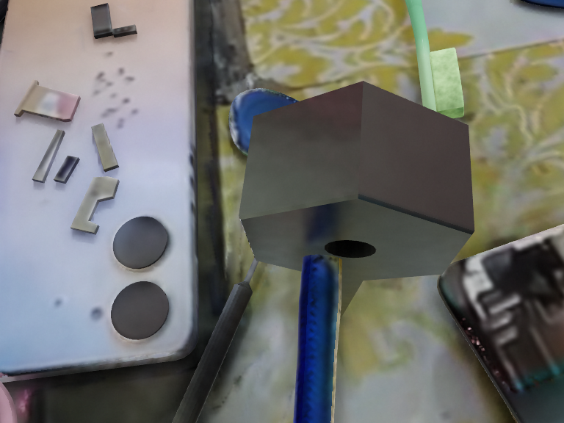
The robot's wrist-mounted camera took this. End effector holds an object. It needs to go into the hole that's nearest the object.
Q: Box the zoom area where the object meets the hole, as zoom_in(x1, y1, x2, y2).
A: zoom_in(190, 170, 410, 390)
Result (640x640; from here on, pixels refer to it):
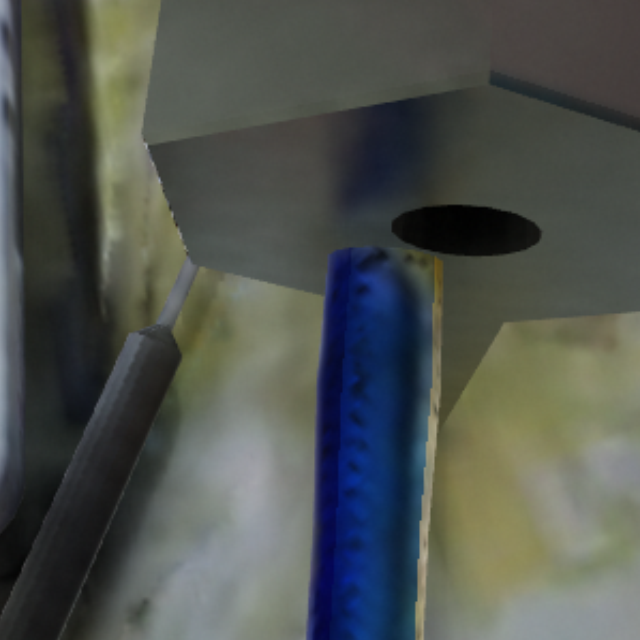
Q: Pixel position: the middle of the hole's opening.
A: [465, 231]
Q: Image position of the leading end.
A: [385, 261]
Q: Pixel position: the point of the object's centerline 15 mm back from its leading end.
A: [372, 482]
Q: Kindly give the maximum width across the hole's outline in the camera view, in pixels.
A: 151
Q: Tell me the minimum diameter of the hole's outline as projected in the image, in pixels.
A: 50
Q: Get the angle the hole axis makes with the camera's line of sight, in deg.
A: 70
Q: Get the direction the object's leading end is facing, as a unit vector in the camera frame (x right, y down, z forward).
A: [0.08, -0.94, 0.33]
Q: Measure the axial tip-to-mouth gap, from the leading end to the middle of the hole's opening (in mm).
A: 1.3
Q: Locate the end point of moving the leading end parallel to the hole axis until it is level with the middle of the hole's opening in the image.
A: [386, 242]
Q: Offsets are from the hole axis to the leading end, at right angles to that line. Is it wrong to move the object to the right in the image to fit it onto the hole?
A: No
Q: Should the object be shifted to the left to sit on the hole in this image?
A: No
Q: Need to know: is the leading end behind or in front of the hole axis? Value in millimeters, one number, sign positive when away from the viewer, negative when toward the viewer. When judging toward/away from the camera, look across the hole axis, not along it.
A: 3.4
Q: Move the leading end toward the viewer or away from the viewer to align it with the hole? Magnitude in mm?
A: 3.4 mm toward
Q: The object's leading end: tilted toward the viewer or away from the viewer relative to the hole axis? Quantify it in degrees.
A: 5° toward
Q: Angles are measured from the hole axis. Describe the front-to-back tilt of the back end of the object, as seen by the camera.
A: Leaning away from the camera
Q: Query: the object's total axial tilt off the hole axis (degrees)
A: 5
